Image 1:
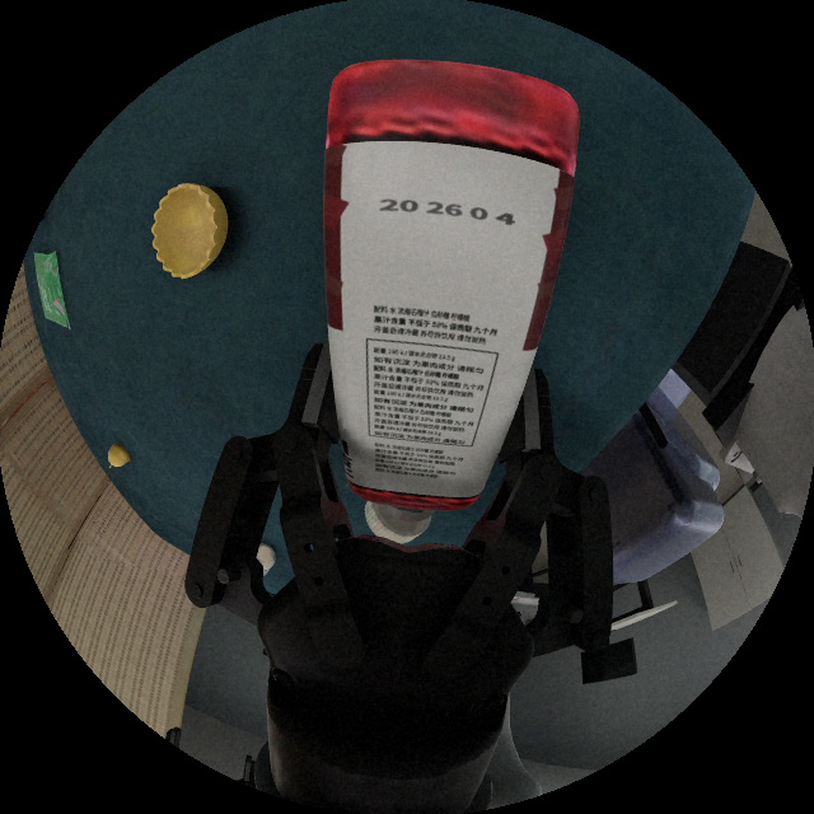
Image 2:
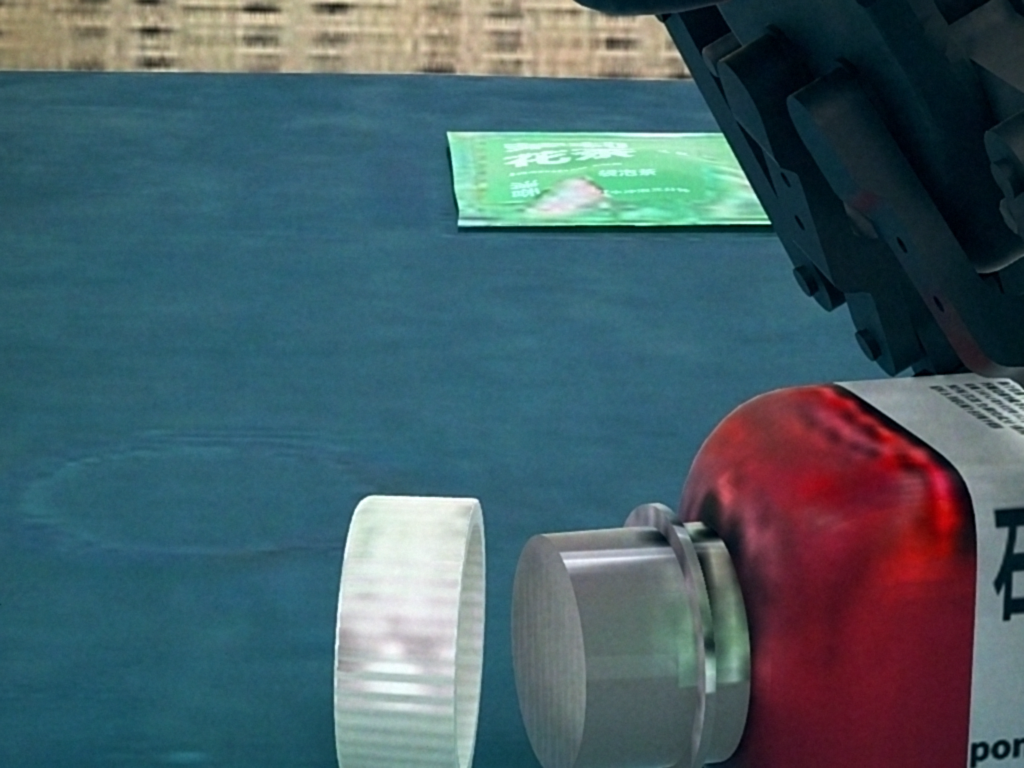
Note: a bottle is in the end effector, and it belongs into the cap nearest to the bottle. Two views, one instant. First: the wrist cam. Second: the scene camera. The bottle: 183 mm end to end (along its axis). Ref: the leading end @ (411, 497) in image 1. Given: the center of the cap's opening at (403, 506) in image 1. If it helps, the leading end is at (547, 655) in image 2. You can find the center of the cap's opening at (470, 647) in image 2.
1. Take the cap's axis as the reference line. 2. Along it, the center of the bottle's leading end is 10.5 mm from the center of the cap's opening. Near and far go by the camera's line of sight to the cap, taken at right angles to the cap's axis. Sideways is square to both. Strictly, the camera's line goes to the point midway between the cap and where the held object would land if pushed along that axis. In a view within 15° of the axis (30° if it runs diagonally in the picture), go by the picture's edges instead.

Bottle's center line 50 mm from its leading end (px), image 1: (418, 438)
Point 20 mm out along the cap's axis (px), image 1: (418, 491)
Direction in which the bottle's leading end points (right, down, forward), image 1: [-0.06, 0.78, 0.63]
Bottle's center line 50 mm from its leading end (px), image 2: (889, 625)
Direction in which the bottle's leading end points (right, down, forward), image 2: [-0.95, 0.06, -0.29]
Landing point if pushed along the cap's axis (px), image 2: (470, 651)
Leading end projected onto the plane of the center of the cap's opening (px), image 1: (403, 505)

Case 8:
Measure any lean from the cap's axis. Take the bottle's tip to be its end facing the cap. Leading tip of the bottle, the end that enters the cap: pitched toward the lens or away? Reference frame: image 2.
Toward the lens

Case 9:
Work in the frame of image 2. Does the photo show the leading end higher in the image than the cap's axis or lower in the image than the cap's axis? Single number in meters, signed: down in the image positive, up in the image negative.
0.0006

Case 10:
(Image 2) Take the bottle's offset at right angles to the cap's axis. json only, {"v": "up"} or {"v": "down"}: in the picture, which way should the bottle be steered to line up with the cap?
{"v": "up"}

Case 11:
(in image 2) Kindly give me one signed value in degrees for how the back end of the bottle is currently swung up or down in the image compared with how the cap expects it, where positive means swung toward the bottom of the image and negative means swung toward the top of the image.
-8°

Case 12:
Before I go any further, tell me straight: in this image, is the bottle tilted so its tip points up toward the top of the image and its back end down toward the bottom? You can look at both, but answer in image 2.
No

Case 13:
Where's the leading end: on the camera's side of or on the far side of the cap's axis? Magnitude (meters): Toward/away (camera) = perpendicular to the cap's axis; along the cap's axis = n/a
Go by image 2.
Far side, 0.0003 m
